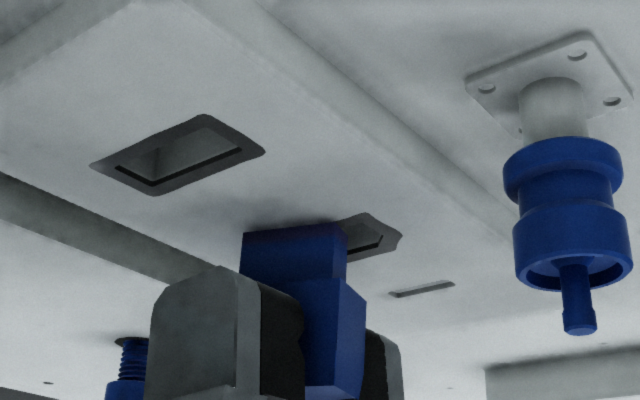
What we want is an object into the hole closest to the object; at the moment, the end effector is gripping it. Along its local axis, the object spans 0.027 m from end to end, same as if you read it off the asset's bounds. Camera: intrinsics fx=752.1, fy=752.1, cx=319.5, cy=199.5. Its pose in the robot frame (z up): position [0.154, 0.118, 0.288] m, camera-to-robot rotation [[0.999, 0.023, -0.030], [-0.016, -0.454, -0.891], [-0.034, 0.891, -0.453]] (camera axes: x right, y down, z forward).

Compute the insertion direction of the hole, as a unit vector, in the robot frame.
[0.00, 0.00, -1.00]
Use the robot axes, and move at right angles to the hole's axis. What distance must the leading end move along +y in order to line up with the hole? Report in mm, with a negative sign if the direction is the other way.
-4.5
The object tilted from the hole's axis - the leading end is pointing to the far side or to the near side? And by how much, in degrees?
Near side, 2°
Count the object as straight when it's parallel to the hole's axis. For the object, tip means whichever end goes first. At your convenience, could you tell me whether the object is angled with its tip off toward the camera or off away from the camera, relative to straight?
Toward
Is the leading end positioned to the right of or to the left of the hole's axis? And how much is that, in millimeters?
Left, 6.6 mm
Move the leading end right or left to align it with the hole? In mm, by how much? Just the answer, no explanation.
Right, 6.6 mm
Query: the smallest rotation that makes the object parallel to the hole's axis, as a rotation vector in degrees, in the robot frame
[-2, 1, 0]
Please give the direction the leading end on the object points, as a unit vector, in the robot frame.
[0.02, 0.03, -1.00]
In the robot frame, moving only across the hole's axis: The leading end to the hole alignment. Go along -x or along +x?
+x
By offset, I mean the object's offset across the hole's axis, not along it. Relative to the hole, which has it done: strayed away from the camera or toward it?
toward
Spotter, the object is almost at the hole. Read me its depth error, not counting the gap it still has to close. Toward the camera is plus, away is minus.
+4.3 mm
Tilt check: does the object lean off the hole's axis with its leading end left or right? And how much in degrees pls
Right, 1°
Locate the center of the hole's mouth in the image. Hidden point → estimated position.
(335, 244)
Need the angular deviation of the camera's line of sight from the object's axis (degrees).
68°
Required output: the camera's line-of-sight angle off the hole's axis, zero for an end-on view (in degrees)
66°
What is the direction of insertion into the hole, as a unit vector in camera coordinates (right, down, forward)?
[0.03, -0.89, 0.45]
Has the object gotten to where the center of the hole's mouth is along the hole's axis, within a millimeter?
Yes
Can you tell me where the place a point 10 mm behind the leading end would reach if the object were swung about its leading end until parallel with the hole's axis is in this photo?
(294, 292)
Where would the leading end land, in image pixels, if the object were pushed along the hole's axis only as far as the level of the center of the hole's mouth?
(297, 233)
